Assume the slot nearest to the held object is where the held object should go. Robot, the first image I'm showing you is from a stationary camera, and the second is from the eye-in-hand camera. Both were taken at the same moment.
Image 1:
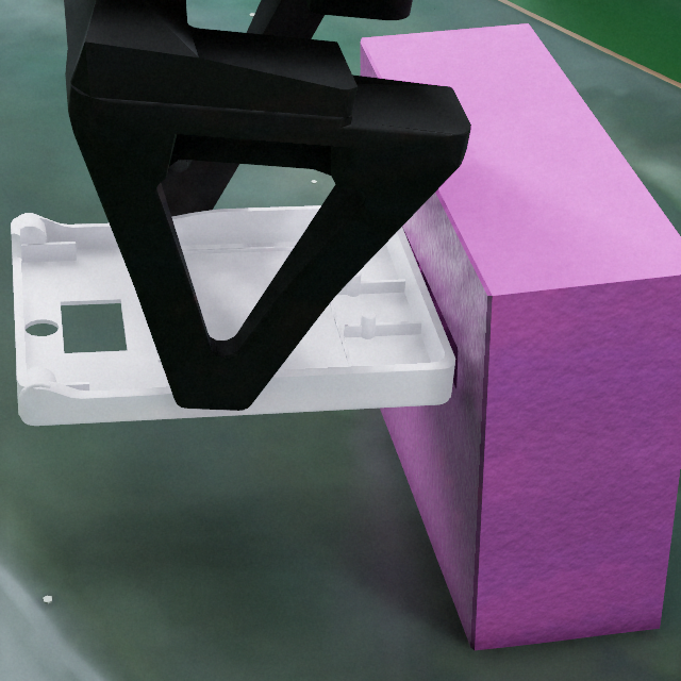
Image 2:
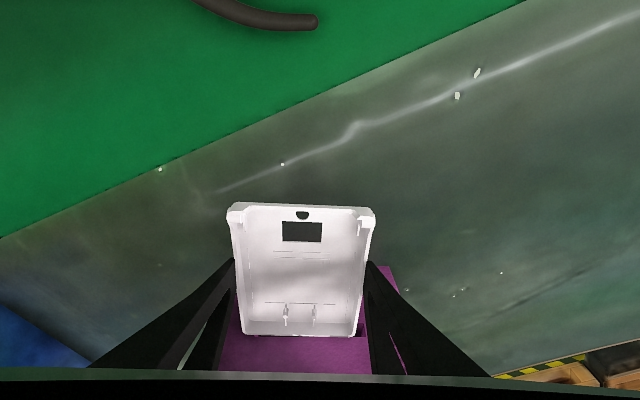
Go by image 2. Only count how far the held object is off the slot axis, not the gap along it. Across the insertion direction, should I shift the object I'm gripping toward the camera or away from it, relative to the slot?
I should shift it away from the camera.
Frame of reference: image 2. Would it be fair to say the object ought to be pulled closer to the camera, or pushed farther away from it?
pushed
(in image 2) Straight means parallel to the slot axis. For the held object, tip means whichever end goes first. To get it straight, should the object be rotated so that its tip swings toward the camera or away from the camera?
Toward the camera
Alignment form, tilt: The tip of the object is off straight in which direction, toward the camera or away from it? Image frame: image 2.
The tip is off straight by 4° away from the camera.
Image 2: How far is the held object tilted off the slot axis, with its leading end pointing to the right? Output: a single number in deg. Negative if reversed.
-1
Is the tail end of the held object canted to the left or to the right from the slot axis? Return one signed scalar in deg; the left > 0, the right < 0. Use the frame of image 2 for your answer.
-1
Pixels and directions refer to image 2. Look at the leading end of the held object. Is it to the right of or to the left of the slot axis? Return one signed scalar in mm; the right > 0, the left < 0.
-6.9
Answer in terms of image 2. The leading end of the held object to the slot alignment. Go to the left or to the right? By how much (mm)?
Right, 6.9 mm
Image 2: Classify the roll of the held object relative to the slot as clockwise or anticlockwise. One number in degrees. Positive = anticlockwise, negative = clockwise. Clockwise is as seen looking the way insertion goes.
0
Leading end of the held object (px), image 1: (422, 297)
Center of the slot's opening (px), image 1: (418, 283)
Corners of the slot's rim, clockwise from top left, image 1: (385, 190), (458, 349), (456, 390), (385, 228)
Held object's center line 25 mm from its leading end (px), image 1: (308, 301)
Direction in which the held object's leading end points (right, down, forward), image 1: [0.98, -0.04, 0.18]
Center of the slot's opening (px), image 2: (310, 329)
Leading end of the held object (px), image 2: (299, 329)
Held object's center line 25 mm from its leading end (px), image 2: (300, 301)
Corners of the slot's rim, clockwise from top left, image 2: (257, 322), (363, 322), (366, 337), (253, 336)
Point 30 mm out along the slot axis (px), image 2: (311, 293)
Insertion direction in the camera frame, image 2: [-0.03, 0.91, 0.42]
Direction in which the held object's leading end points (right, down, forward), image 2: [-0.05, 0.87, 0.48]
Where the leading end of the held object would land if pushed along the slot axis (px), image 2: (299, 330)
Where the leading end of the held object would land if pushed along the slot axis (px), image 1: (426, 296)
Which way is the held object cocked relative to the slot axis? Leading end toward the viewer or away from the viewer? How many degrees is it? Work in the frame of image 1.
Away, 1 deg
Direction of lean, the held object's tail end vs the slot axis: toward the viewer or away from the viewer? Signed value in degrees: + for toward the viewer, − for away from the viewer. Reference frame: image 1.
1
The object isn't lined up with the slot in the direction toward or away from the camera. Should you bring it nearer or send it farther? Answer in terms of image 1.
Farther
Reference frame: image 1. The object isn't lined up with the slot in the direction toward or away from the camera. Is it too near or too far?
Too near
